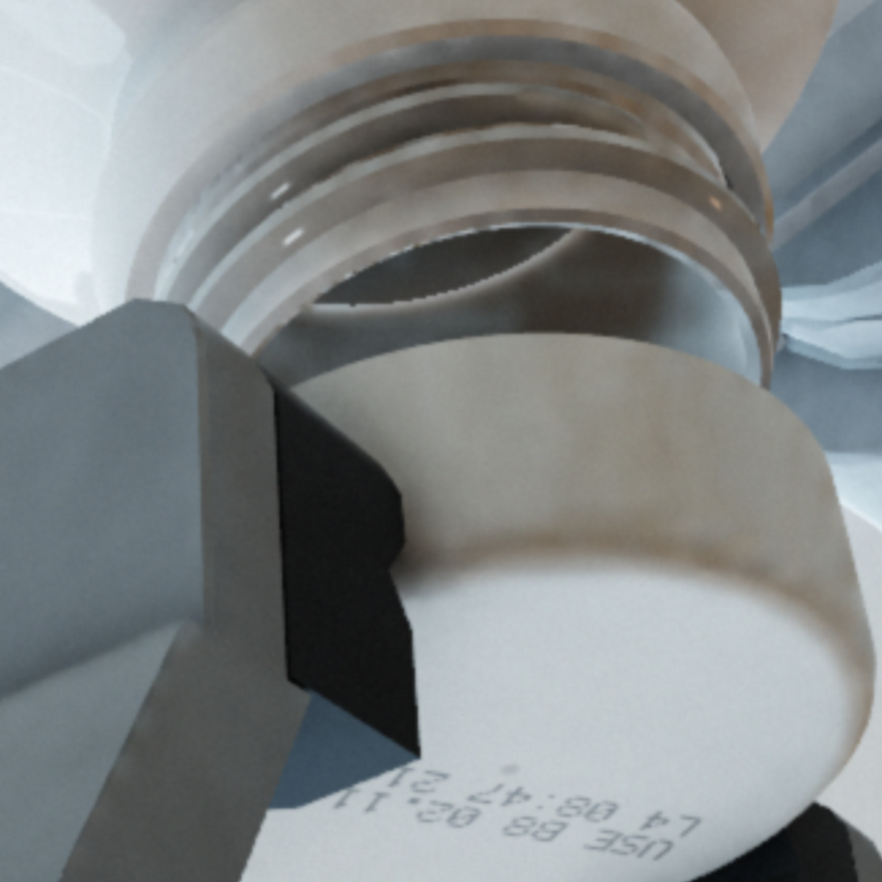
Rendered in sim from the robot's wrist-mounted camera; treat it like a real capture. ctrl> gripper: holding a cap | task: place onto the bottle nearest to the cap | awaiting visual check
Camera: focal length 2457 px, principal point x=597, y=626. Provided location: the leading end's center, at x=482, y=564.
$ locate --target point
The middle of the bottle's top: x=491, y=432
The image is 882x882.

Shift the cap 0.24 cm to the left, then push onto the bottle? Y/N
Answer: No. That move goes the wrong way. Tilt the cap's tail end 4.7 degrees to the right and 2.8 degrees toward the viewer, pivoting on its leading end. Move the cap 0.24 cm to the right. Then guide it straight on.
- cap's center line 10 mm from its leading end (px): x=508, y=721
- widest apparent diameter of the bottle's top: 599 px
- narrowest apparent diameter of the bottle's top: 393 px
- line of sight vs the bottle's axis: 49.1 degrees
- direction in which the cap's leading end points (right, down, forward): [-0.16, -0.82, 0.55]
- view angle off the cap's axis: 55.0 degrees
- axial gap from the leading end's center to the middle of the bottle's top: 0.88 cm
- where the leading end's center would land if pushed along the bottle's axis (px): x=449, y=444
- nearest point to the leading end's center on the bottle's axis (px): x=525, y=551
